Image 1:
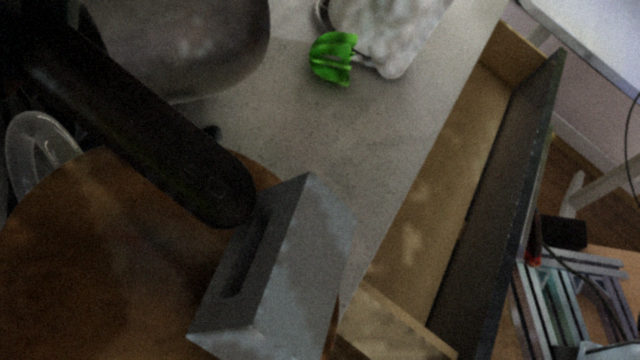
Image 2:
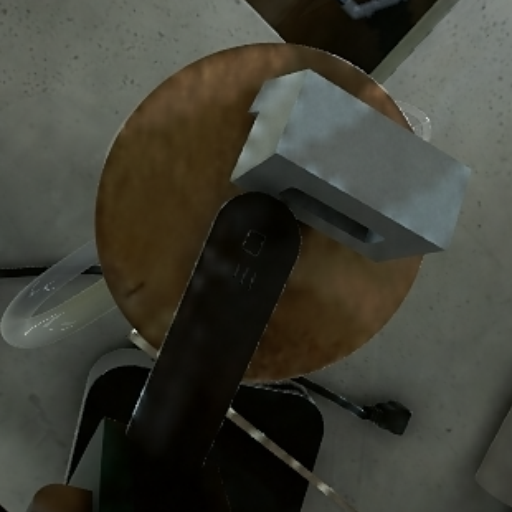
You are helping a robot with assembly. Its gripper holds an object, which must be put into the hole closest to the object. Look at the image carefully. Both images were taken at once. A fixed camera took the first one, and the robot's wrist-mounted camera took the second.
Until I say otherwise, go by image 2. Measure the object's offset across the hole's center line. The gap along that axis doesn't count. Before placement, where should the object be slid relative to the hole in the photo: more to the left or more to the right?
It should be slid more to the right.

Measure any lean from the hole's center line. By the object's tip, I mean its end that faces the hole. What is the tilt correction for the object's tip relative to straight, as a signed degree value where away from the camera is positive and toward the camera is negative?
+3°

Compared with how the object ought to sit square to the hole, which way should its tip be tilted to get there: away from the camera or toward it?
Away from the camera

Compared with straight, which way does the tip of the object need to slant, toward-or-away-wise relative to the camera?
Away from the camera

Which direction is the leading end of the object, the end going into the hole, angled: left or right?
right
